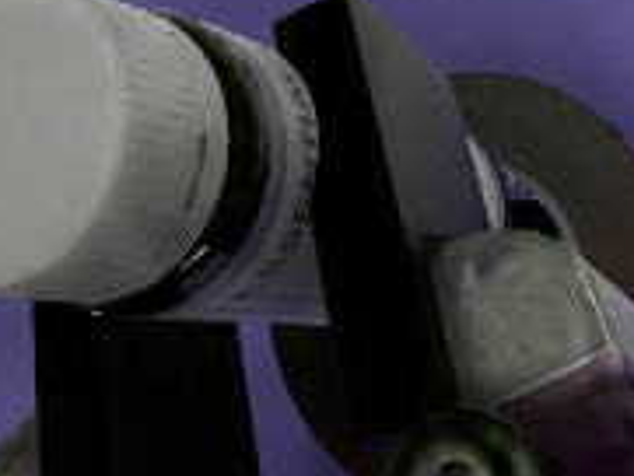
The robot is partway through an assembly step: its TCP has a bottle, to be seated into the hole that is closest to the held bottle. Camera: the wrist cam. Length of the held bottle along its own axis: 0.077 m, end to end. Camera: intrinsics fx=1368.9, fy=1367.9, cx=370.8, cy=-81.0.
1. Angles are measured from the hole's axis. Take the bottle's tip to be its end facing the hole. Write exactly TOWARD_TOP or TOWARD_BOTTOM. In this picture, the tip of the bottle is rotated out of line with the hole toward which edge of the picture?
TOWARD_TOP
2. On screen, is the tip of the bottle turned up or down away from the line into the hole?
up
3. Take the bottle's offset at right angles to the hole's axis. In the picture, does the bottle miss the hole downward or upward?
It misses upward in the picture.
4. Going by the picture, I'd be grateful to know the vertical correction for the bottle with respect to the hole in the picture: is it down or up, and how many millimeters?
Down, 5.6 mm
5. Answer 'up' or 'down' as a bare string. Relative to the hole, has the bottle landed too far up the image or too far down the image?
up
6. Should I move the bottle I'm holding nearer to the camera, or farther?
I should move it nearer.
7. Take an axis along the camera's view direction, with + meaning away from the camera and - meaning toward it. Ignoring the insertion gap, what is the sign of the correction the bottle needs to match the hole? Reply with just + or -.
-
